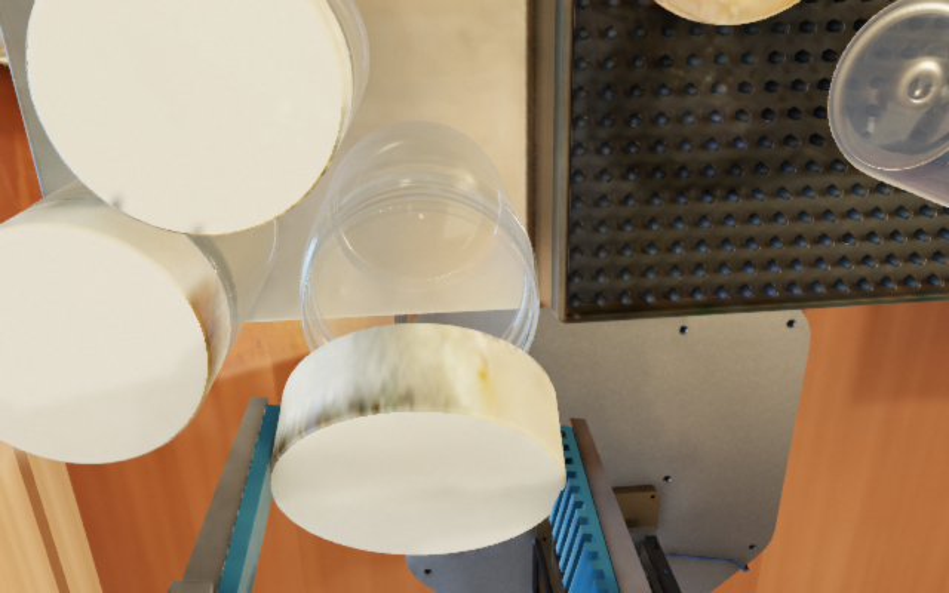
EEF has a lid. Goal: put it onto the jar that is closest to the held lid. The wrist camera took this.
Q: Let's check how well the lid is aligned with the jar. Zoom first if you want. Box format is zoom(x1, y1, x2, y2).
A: zoom(110, 30, 670, 590)
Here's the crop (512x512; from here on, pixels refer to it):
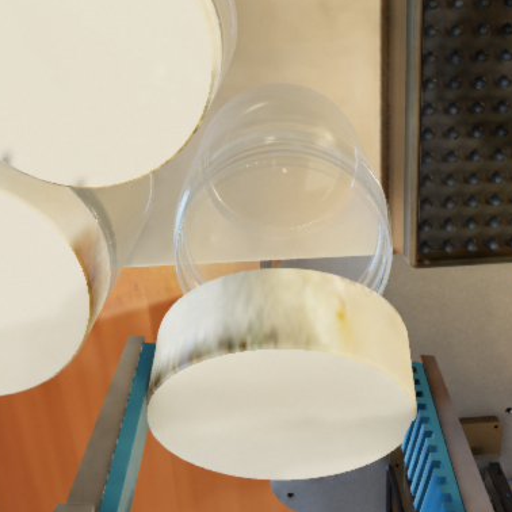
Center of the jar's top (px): [284, 262]
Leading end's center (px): [284, 348]
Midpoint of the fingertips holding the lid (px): [282, 375]
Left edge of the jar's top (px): [174, 266]
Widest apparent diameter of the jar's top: 218 px
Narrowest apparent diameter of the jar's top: 194 px
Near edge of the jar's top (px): [281, 157]
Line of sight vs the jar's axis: 25°
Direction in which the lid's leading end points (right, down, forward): [-0.03, -0.73, 0.68]
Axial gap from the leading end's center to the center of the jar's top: 13.8 mm
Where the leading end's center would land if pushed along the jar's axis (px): [283, 320]
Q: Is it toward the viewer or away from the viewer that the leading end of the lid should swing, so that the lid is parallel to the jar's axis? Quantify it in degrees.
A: 24° away
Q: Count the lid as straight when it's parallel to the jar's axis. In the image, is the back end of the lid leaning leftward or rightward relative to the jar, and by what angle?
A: Leftward, 3°
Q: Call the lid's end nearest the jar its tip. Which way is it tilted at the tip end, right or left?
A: right
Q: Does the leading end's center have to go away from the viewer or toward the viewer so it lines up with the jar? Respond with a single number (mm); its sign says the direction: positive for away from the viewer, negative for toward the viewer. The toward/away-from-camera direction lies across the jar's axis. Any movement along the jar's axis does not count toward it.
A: -17.0
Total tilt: 24°
